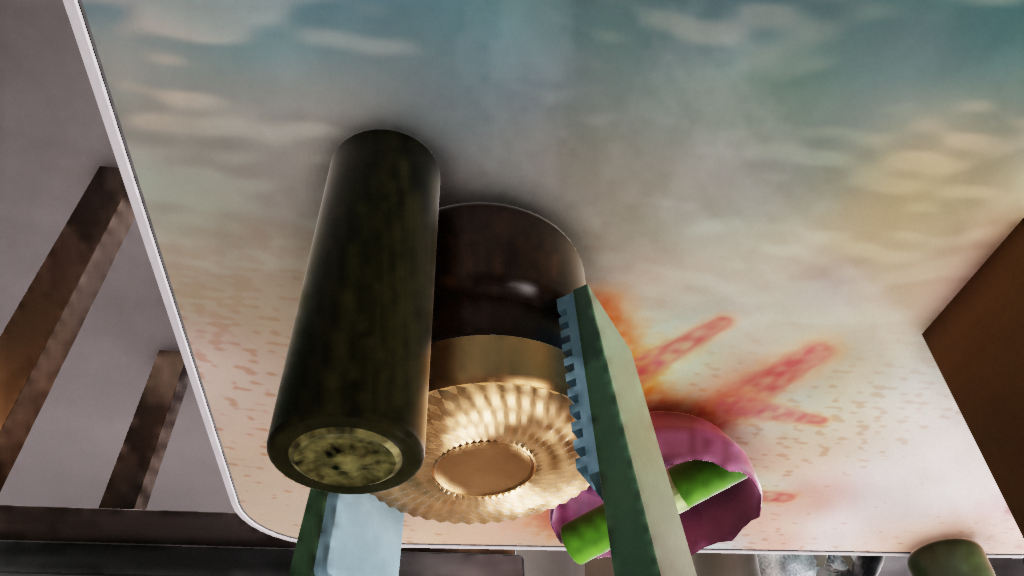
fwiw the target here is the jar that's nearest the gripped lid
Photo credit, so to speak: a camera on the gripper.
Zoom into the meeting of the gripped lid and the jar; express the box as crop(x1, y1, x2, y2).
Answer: crop(310, 190, 690, 570)
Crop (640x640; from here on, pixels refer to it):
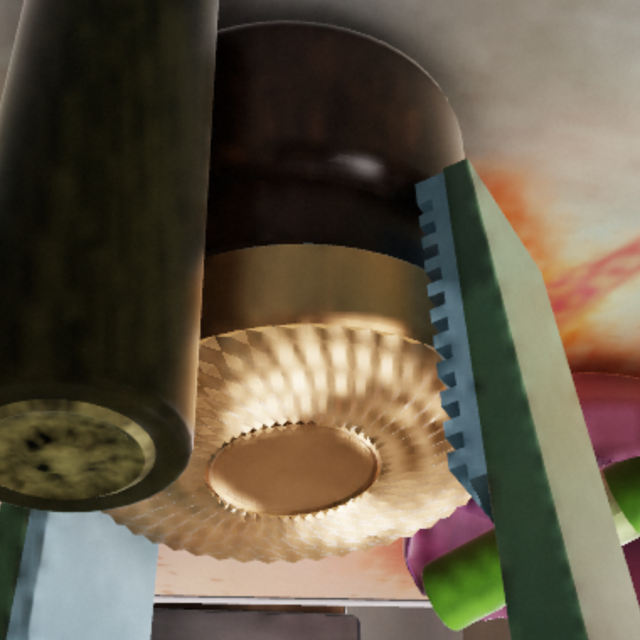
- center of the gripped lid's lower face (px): [288, 379]
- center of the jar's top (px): [287, 351]
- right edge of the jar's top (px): [460, 349]
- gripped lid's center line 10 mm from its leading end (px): [292, 445]
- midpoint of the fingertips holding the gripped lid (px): [286, 314]
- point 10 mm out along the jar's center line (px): [287, 415]
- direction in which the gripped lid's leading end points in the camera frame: [-0.08, -0.70, 0.71]
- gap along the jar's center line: 5 mm
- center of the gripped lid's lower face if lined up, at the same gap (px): [287, 380]
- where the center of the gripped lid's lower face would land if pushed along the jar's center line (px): [288, 350]
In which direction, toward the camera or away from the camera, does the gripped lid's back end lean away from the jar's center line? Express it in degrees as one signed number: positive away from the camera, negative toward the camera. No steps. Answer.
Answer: -1.2
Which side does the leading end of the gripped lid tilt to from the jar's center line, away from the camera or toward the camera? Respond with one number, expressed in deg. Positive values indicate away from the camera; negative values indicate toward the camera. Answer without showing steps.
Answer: 1.2
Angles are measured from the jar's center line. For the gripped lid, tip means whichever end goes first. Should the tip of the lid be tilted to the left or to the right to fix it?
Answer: The tip should be tilted to the right.
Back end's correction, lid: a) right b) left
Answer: b
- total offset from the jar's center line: 0 mm
